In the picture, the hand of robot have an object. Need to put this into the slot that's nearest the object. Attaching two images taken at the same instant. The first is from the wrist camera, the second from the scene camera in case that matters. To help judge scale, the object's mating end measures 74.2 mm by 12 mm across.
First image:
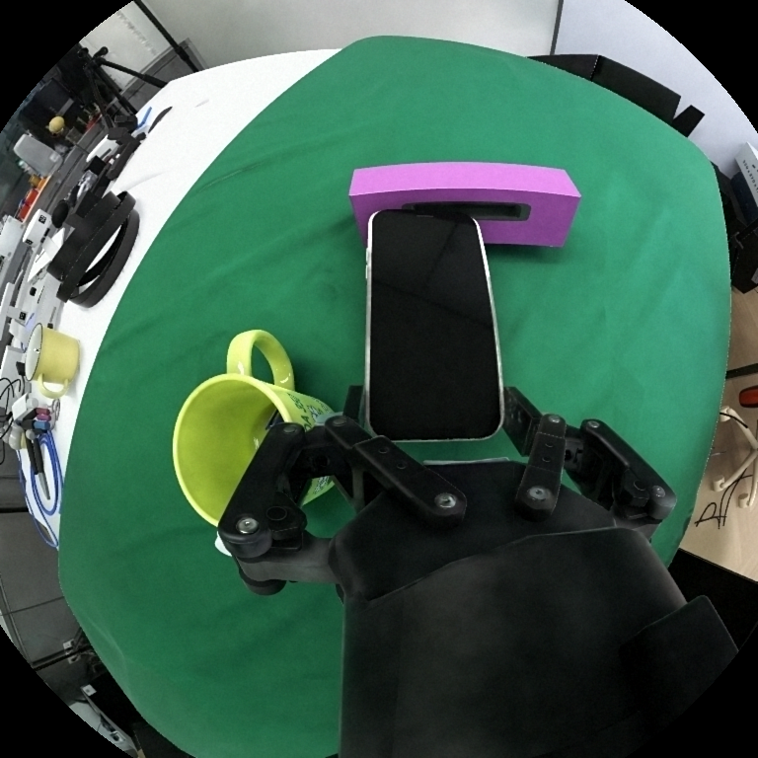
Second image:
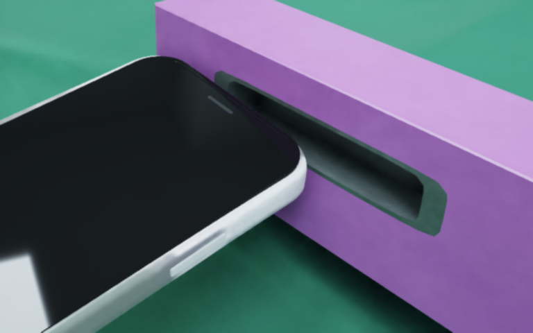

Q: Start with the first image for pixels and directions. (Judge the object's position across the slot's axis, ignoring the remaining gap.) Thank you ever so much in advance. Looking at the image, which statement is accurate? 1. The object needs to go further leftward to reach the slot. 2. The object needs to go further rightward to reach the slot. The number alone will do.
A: 2
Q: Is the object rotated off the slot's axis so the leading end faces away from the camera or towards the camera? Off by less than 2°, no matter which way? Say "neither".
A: towards
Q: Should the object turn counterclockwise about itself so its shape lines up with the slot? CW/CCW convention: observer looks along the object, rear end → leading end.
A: yes
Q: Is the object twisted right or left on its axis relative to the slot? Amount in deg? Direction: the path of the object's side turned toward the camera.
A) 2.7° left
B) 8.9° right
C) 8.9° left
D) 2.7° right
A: B
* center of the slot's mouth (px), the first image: (467, 210)
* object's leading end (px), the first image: (423, 214)
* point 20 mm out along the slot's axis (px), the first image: (471, 229)
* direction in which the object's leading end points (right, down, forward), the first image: [0.01, -0.97, 0.23]
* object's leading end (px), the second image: (238, 110)
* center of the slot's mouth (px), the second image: (313, 144)
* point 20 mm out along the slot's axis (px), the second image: (261, 167)
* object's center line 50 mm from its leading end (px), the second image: (102, 183)
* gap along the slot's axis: 2 mm
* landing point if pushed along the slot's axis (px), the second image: (243, 108)
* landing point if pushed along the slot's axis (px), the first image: (423, 212)
